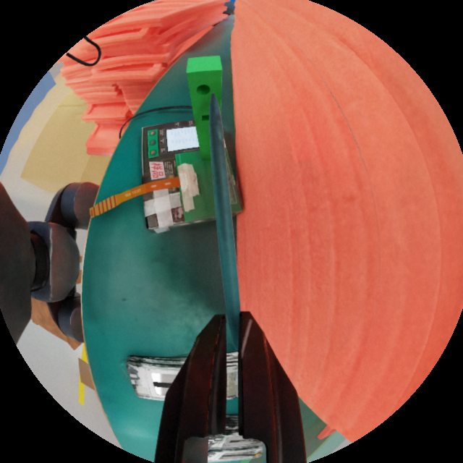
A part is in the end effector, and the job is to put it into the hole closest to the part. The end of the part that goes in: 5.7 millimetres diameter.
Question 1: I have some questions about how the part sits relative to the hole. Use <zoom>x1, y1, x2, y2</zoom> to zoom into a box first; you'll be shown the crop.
<zoom>160, 50, 260, 150</zoom>
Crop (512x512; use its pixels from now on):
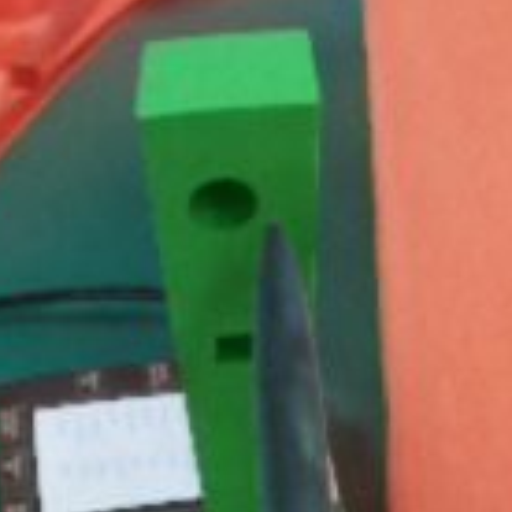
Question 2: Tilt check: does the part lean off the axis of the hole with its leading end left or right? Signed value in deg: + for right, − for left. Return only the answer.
0
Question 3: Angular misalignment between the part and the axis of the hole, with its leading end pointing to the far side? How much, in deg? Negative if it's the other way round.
-3
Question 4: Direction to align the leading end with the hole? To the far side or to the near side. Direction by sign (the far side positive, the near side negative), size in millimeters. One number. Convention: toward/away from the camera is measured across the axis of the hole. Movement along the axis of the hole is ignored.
0.8
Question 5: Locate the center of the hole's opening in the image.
(223, 204)
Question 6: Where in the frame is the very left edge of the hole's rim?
(187, 208)
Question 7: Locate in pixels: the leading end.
(273, 226)
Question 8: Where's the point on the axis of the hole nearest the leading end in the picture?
(224, 235)
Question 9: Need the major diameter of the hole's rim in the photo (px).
72 px
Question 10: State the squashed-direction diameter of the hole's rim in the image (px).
51 px
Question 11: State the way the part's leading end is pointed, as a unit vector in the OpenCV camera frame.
[-0.10, -0.99, 0.03]
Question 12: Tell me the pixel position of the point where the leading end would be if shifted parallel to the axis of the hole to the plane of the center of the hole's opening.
(270, 196)
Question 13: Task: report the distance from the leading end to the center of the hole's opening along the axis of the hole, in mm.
6.4 mm
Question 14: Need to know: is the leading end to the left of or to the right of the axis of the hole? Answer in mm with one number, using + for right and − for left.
5.5
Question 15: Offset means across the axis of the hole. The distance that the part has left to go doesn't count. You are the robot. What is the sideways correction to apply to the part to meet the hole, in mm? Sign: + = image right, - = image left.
-5.5 mm
